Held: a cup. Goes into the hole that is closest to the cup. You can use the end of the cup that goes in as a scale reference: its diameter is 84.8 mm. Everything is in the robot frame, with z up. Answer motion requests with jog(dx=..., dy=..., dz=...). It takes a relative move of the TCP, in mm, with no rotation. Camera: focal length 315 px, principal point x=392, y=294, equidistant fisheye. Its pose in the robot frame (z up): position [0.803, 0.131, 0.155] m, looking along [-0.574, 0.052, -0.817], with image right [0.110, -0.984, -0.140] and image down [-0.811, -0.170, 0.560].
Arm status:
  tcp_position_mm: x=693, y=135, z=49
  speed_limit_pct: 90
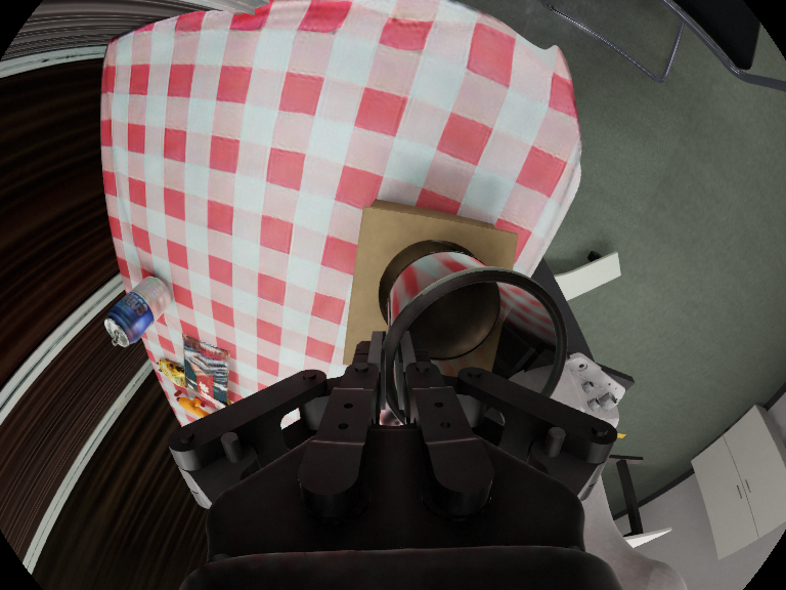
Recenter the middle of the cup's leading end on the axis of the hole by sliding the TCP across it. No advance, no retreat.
jog(dx=5, dy=6, dz=-2)

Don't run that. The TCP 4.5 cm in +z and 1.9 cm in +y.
jog(dx=0, dy=19, dz=45)

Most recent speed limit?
90%
